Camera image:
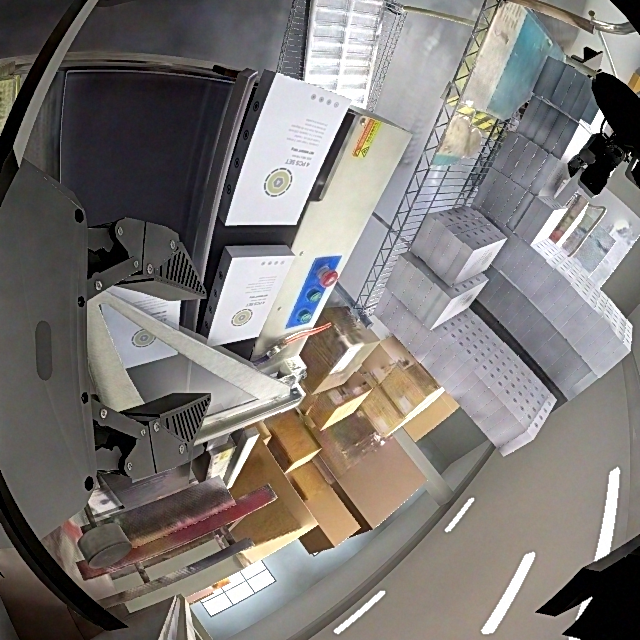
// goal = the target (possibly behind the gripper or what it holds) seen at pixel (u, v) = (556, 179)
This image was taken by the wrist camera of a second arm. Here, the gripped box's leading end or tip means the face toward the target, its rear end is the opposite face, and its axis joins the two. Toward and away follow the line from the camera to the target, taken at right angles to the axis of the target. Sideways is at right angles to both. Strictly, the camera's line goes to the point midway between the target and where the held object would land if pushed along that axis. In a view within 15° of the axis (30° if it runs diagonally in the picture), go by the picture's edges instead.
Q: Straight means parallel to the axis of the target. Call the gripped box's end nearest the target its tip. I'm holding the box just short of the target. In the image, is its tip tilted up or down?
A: Up
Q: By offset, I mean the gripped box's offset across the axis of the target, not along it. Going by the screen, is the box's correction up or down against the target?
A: The correction is down on the screen.
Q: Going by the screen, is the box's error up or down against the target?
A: The error is up on the screen.
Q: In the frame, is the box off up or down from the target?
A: up
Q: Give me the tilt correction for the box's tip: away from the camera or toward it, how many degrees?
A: Away from the camera, 12°
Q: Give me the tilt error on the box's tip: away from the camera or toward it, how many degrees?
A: Toward the camera, 12°
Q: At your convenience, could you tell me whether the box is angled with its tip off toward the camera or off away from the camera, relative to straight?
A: Toward
